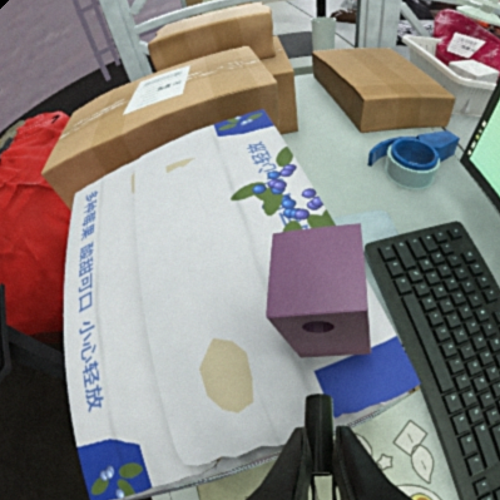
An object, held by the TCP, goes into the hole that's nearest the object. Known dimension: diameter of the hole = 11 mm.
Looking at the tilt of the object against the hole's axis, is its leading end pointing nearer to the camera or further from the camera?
Further
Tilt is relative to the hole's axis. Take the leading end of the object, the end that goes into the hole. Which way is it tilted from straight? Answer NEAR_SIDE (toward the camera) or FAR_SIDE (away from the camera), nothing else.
FAR_SIDE
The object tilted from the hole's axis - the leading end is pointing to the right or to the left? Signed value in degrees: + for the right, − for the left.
0.3
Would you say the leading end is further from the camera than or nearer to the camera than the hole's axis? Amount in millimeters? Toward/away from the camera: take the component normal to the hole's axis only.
4.2 mm further
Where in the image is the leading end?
[318, 398]
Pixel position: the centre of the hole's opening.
[318, 327]
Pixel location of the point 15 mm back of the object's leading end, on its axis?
[318, 442]
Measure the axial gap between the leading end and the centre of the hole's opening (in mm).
23.6
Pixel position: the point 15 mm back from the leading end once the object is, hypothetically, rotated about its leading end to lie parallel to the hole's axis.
[319, 443]
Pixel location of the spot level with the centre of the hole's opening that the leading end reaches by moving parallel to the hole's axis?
[318, 331]
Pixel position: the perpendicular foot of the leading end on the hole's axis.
[318, 396]
